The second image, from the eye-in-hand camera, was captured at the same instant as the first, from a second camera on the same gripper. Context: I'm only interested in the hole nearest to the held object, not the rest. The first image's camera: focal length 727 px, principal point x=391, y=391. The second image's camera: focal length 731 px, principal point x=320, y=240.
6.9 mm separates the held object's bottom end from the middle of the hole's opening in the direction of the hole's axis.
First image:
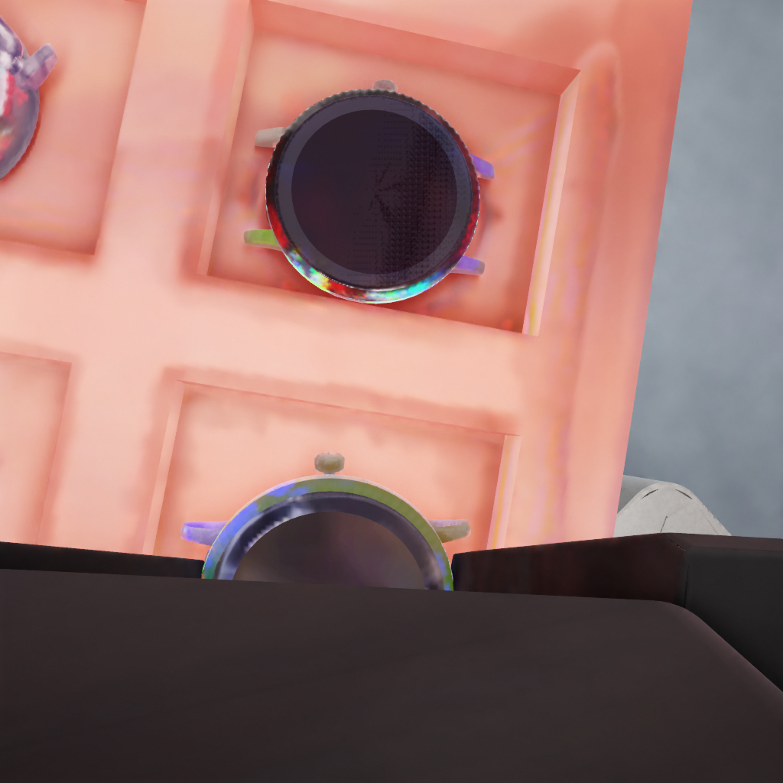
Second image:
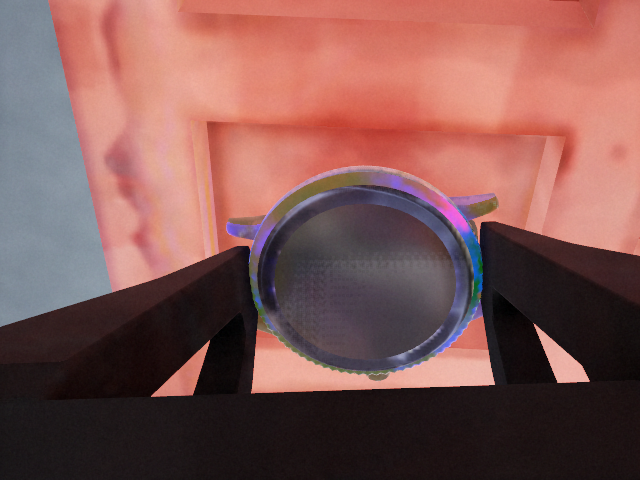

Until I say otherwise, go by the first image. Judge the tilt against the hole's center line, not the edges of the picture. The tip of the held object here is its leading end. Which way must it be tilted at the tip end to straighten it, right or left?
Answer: left
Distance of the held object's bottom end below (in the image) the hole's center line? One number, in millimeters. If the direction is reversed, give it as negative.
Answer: 3.5
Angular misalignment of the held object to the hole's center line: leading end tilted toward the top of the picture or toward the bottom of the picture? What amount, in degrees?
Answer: up, 11°
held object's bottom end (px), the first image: x=327, y=579
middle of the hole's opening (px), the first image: x=328, y=553
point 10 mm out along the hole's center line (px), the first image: x=330, y=563
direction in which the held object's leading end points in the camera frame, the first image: [-0.10, -0.15, 0.98]
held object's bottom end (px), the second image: x=365, y=256
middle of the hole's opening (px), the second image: x=366, y=247
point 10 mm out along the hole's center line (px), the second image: x=365, y=280
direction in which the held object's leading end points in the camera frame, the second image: [0.08, -0.46, 0.88]
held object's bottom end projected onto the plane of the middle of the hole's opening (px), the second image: x=366, y=234
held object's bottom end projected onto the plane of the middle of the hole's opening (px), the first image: x=326, y=571
